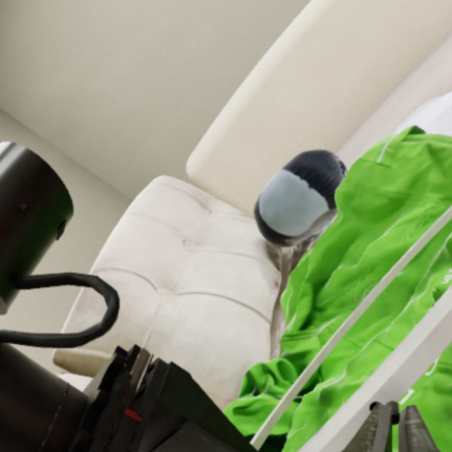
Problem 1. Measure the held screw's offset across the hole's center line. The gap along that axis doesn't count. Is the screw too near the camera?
Yes
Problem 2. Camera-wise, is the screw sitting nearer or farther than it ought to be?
nearer
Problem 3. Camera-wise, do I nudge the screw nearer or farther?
farther
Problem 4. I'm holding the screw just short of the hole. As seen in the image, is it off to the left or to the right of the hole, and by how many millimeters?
To the right, 5 mm
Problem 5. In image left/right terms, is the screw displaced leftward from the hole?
No
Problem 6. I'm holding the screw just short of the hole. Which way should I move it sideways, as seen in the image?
Left.
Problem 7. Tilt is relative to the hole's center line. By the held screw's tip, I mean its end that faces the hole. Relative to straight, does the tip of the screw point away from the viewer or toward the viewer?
toward
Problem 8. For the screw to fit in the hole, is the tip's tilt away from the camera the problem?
No
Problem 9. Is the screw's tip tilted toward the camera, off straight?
Yes.
